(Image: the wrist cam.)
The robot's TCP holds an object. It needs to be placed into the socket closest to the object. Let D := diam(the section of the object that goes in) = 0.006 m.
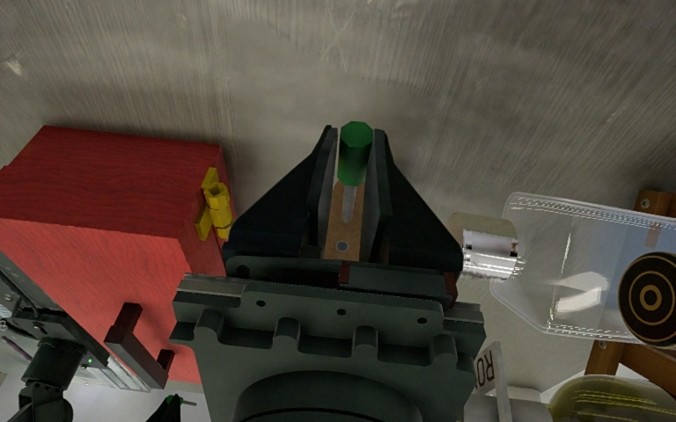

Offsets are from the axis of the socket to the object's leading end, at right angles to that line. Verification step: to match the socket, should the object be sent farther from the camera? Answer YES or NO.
NO
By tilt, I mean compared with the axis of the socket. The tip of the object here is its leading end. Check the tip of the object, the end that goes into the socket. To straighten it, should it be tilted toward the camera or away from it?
Toward the camera
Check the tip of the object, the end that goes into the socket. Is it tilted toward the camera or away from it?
Away from it
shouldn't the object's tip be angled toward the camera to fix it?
yes
